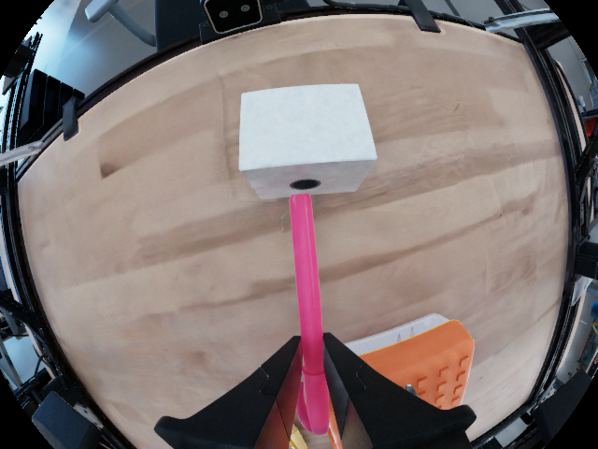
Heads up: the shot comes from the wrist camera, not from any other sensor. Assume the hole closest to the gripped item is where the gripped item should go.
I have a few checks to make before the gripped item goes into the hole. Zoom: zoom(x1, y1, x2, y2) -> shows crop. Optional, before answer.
zoom(210, 110, 370, 270)
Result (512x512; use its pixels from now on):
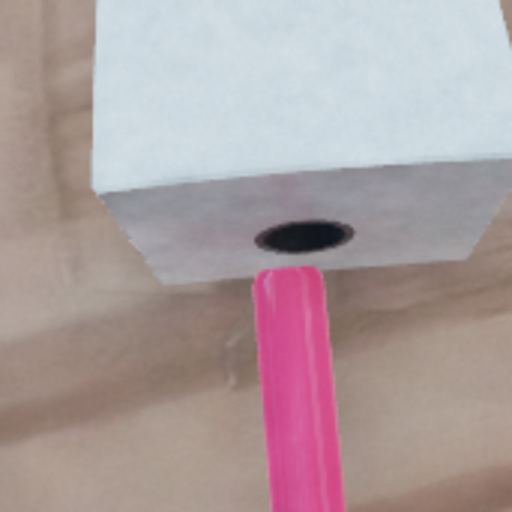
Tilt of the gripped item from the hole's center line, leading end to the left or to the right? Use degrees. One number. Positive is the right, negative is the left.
0
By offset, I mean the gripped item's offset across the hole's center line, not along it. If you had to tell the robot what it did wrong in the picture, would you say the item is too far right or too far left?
I'd say it's too far left.
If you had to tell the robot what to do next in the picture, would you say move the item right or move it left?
I'd say move it right.
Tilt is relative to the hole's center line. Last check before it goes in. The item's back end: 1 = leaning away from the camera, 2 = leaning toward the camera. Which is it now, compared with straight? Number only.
1
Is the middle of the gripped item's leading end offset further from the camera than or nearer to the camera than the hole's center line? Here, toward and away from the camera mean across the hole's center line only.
Nearer
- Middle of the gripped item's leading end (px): [287, 270]
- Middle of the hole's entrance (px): [304, 238]
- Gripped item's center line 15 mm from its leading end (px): [297, 381]
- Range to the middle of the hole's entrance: 10.7 cm
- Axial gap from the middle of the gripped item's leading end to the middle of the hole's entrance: 6.5 mm
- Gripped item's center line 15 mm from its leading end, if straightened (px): [296, 380]
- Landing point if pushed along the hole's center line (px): [283, 225]
